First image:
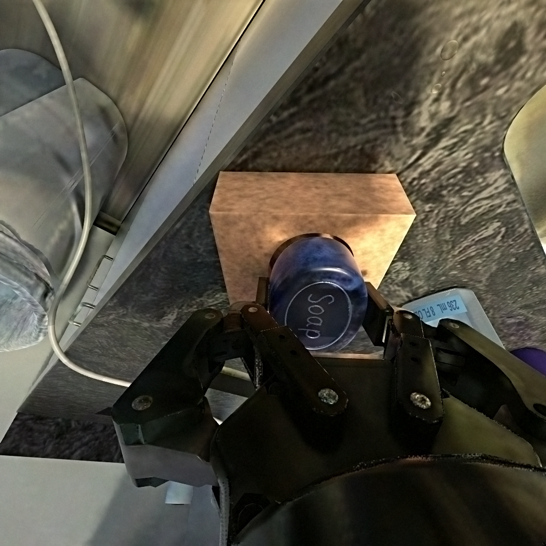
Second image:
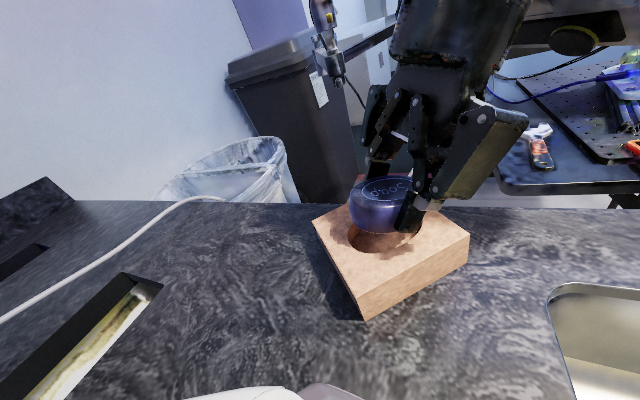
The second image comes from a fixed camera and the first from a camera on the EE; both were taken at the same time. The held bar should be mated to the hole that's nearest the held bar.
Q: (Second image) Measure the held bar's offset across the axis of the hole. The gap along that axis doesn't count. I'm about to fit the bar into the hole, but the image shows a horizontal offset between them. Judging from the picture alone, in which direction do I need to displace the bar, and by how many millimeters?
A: Left, 4.8 mm.

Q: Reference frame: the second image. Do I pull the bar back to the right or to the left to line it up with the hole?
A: left

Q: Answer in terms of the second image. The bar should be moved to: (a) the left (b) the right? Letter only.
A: a

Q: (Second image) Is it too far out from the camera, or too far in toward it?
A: Too far out from the camera, 2.6 mm.

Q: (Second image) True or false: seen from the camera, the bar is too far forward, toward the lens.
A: False

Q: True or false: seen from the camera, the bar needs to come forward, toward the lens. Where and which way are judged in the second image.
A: True

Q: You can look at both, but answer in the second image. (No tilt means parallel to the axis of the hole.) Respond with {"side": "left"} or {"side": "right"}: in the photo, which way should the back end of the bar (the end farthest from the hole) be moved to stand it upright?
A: {"side": "left"}

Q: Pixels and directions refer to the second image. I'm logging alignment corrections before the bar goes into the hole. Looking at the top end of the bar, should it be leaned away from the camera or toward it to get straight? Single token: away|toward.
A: toward
